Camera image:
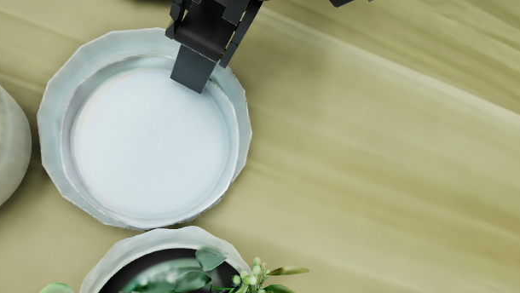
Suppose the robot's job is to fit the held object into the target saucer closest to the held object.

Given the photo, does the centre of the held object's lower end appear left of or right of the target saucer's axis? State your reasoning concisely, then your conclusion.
Bottom at (153, 142), target saucer at (150, 124)
Gap along the axis ≈ 1.6 mm
Pushed straight in, it lands at (153, 142)
Its miss has a component of 3.4 px right
Scale that way ≈ 1.55 px/mm
Offset = 3.4 / 1.55 = 2.2 mm
Answer: Right

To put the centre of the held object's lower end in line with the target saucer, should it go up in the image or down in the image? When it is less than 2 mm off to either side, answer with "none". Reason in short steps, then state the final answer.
Bottom at (153, 142), target saucer at (150, 124)
Gap along the axis ≈ 1.6 mm
Pushed straight in, it lands at (153, 142)
Its miss has a component of 17.5 px down in the image
Scale that way ≈ 1.48 px/mm
Offset = 17.5 / 1.48 = 11.8 mm
Answer: Up
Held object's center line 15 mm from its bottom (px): (153, 138)
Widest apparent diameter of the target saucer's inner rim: 210 px
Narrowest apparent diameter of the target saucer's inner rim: 197 px
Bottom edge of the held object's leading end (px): (150, 220)
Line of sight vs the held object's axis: 9 degrees
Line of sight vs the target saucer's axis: 11 degrees
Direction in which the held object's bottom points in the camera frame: [-0.26, 0.15, 0.95]
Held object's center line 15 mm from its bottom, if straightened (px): (153, 138)
